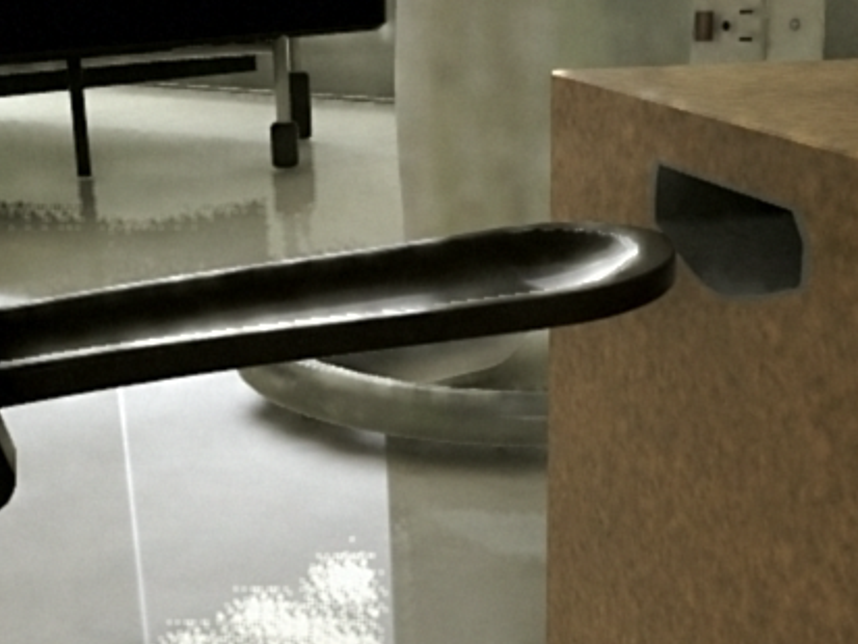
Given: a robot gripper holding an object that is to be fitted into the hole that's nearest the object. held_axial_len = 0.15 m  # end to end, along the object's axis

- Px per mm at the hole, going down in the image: 12.2
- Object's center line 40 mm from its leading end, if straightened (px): [168, 283]
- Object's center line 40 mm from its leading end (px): [179, 351]
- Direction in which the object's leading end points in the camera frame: [0.95, -0.23, 0.20]
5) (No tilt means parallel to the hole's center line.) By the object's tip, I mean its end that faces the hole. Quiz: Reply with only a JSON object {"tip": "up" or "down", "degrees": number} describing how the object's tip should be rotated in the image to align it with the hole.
{"tip": "down", "degrees": 7}
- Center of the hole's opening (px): [720, 240]
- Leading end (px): [663, 248]
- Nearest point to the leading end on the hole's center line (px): [659, 244]
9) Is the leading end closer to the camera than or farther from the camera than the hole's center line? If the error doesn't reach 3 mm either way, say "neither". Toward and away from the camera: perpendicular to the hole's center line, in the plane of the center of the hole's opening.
neither
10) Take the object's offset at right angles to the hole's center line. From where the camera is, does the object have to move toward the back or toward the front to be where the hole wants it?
back
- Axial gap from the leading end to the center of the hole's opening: 5.5 mm
